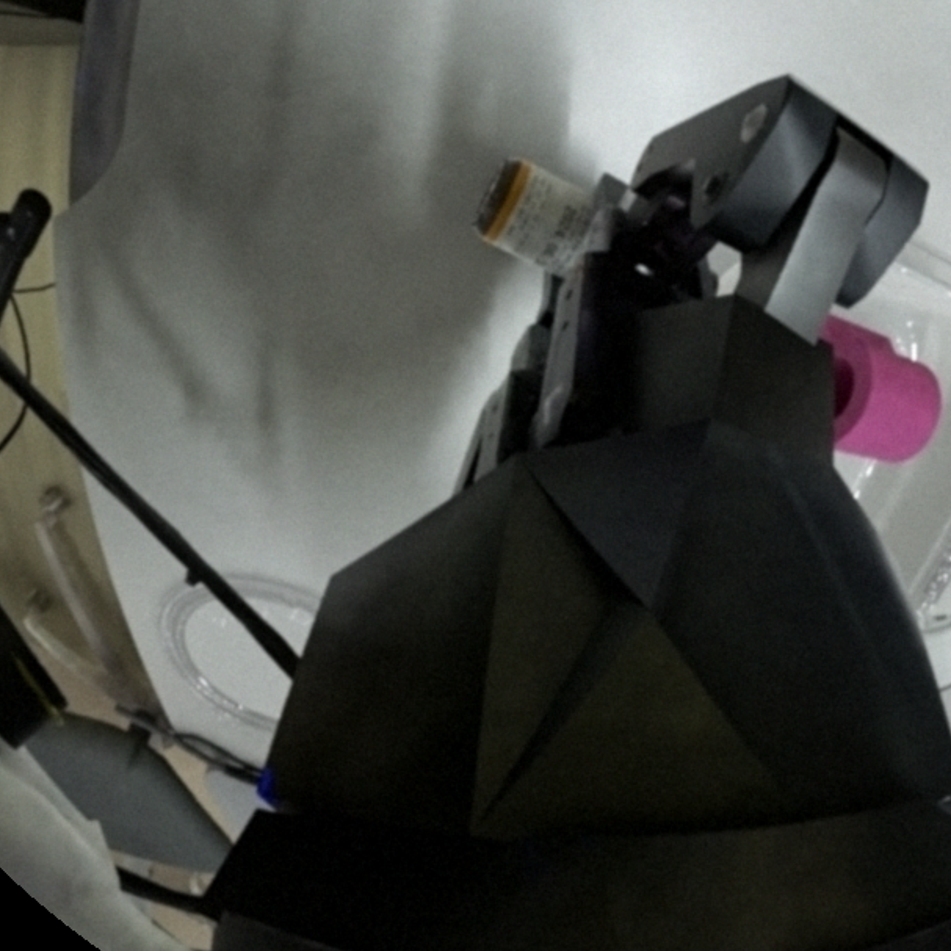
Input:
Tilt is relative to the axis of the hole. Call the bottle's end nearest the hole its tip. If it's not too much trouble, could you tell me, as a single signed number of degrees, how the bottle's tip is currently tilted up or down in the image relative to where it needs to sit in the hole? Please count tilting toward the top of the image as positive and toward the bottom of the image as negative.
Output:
-5°
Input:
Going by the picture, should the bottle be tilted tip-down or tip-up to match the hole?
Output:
tip-up
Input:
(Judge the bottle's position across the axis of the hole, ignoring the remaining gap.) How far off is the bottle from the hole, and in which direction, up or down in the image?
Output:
14.5 mm up
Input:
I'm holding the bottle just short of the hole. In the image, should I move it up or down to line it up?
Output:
down
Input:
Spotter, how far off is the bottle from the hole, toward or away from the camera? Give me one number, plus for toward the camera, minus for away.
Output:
+11.4 mm
